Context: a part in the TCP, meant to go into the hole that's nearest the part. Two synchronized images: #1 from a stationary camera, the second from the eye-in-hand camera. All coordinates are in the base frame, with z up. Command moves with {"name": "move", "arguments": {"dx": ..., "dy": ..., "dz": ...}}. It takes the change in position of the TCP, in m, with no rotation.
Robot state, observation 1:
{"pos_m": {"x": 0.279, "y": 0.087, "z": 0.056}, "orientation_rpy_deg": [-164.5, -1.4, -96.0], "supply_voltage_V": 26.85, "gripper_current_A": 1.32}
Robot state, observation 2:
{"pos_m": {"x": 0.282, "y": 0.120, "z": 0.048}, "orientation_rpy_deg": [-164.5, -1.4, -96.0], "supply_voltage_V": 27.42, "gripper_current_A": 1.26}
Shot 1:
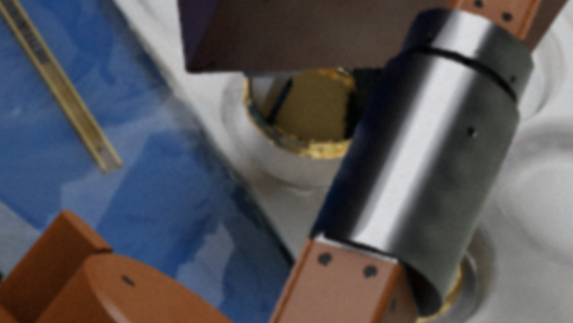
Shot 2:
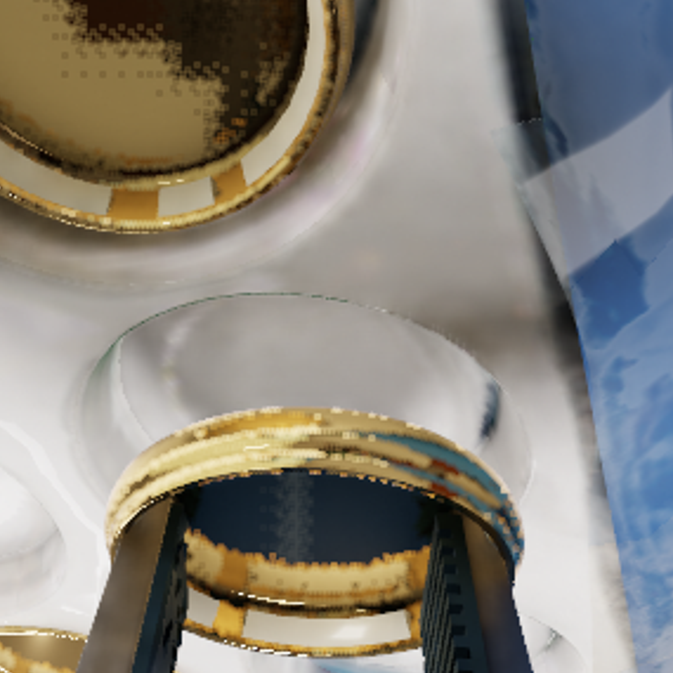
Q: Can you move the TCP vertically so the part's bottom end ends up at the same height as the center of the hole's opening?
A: {"name": "move", "arguments": {"dx": 0.000, "dy": 0.000, "dz": -0.018}}
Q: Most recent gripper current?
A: 1.26 A
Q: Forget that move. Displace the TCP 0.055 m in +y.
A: {"name": "move", "arguments": {"dx": 0.000, "dy": 0.055, "dz": 0.000}}
